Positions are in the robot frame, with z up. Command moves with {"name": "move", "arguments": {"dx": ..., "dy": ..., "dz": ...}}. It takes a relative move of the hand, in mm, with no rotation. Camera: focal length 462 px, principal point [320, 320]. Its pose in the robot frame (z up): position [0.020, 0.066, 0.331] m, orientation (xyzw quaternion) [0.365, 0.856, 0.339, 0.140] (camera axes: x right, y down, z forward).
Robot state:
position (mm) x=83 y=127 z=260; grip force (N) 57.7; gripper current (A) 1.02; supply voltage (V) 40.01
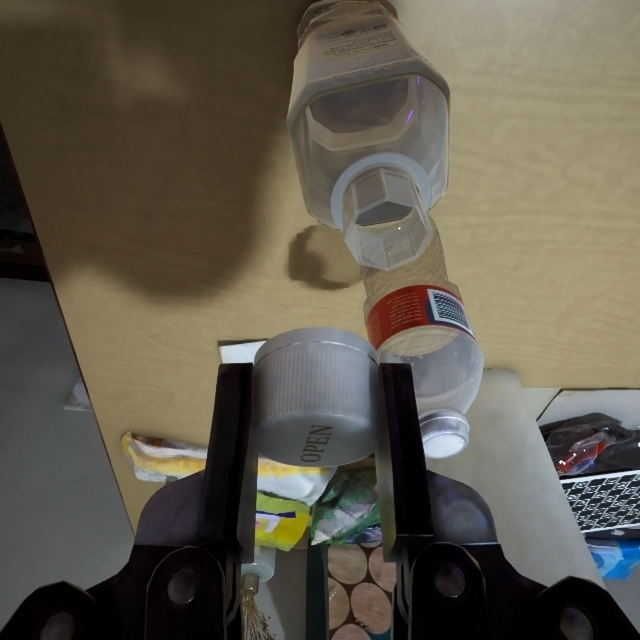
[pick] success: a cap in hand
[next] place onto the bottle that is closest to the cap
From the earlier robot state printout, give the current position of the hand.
x=83 y=127 z=260
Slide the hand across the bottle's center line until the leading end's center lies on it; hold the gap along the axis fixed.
{"name": "move", "arguments": {"dx": -23, "dy": 7, "dz": 0}}
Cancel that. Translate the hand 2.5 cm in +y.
{"name": "move", "arguments": {"dx": 0, "dy": 25, "dz": 0}}
